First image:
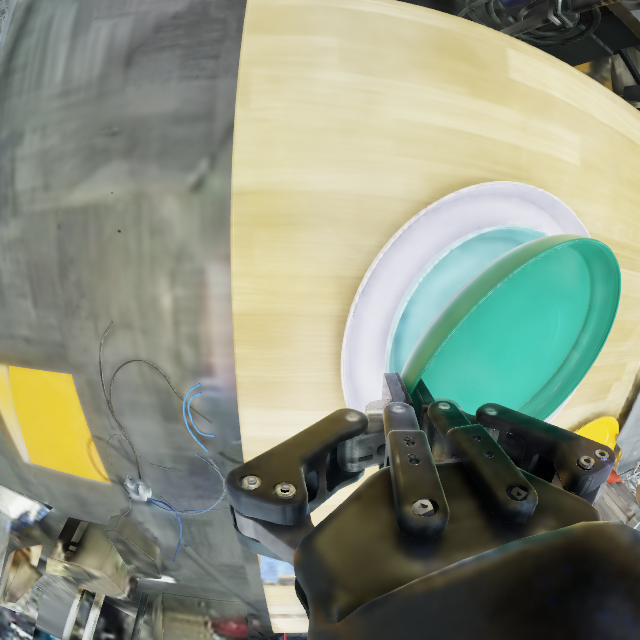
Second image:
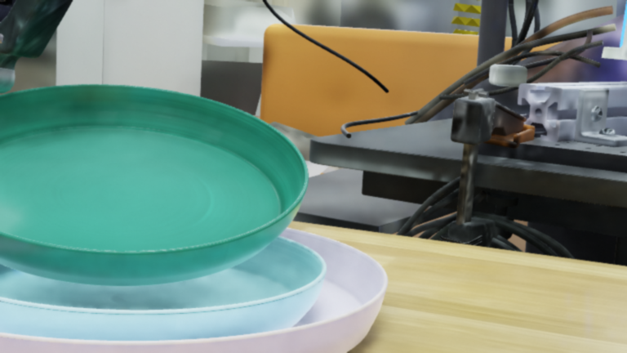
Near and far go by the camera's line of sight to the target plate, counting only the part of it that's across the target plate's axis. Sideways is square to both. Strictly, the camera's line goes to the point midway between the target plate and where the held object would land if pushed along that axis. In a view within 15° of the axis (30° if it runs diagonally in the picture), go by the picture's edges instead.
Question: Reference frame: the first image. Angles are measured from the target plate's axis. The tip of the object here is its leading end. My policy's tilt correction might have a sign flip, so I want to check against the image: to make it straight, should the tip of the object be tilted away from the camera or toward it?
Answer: The tip should be tilted away from the camera.
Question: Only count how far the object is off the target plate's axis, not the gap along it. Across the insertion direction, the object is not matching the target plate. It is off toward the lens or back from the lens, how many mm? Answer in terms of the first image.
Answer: Toward the lens, 19 mm.
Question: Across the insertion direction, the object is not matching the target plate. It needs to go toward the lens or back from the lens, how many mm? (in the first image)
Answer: Back from the lens, 19 mm.
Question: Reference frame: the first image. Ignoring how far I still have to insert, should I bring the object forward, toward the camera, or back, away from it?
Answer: I should bring it back.
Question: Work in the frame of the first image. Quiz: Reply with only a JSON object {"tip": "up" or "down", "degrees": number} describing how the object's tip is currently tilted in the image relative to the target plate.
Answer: {"tip": "up", "degrees": 7}
